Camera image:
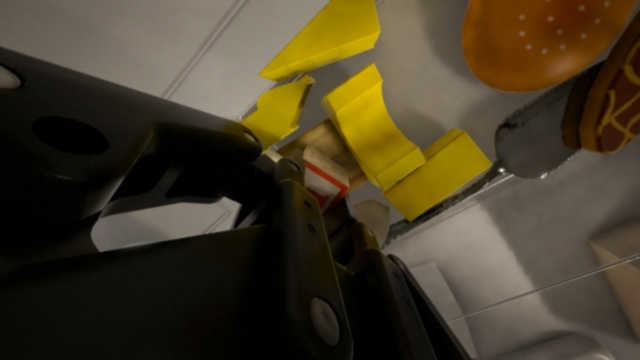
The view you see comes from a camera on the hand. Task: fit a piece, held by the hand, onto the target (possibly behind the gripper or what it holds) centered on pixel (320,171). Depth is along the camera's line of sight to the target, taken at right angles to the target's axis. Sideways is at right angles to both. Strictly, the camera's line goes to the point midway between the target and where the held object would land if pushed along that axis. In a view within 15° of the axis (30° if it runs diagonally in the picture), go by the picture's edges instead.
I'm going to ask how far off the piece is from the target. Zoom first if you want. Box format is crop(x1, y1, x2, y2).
crop(200, 70, 410, 280)
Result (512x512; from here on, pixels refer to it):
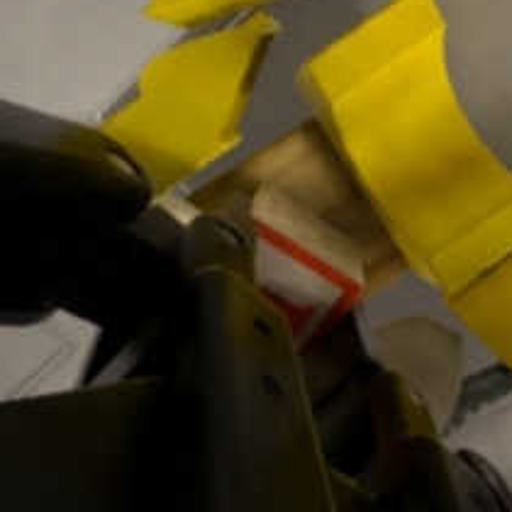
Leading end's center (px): [281, 255]
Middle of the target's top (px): [293, 247]
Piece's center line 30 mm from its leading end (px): [272, 301]
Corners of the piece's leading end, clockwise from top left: [263, 180], [358, 243], [297, 323], [207, 267]
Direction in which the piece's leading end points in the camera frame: [0.05, -0.36, 0.93]
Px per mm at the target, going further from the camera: 3.3
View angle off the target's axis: 20°
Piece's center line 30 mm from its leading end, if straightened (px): [263, 300]
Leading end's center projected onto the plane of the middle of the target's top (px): [283, 252]
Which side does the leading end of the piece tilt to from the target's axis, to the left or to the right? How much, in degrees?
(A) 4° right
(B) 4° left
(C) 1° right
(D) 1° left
B
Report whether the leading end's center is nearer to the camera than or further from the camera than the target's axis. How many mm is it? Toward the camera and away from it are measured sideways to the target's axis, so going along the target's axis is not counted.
Further, 2.6 mm
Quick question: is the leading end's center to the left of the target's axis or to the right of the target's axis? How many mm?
Left, 2.3 mm
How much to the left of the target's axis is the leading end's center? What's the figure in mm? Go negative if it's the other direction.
2.3
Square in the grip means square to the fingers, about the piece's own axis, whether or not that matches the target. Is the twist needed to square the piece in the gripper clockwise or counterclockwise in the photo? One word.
clockwise
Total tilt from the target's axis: 4°
